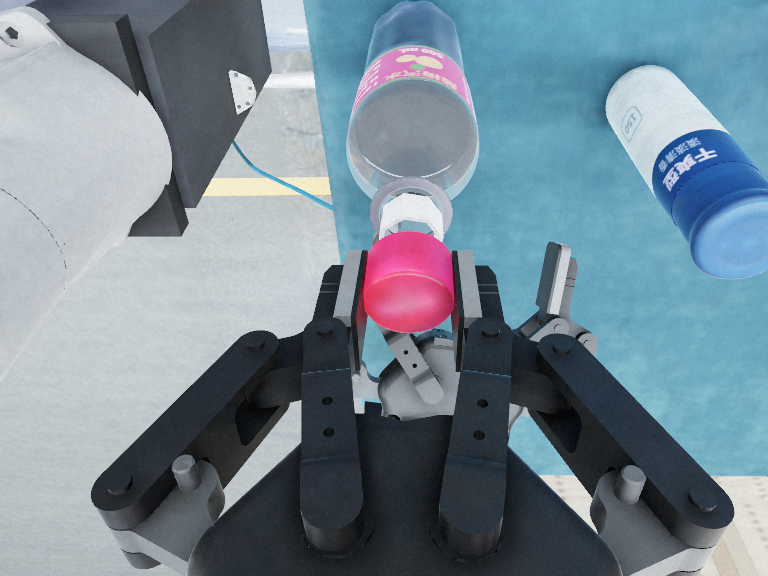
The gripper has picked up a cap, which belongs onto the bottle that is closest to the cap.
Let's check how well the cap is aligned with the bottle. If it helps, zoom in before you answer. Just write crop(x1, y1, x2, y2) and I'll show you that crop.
crop(320, 190, 470, 340)
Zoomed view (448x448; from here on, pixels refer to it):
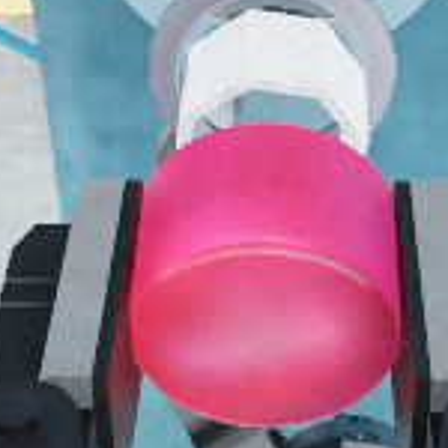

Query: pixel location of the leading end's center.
(267, 224)

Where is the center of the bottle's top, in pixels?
(269, 160)

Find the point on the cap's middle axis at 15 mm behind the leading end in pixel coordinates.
(264, 316)

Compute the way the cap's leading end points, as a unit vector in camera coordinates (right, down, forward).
[0.06, -0.70, 0.71]

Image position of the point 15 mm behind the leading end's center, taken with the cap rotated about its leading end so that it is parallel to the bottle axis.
(266, 308)

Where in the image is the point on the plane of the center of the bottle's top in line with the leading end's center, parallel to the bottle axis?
(269, 145)

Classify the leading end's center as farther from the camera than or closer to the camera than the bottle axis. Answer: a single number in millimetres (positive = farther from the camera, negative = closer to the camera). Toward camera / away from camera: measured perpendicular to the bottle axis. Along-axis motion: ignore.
-2

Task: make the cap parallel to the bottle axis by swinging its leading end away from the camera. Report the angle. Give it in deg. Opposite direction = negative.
4.8

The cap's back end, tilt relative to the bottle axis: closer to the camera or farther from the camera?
Farther
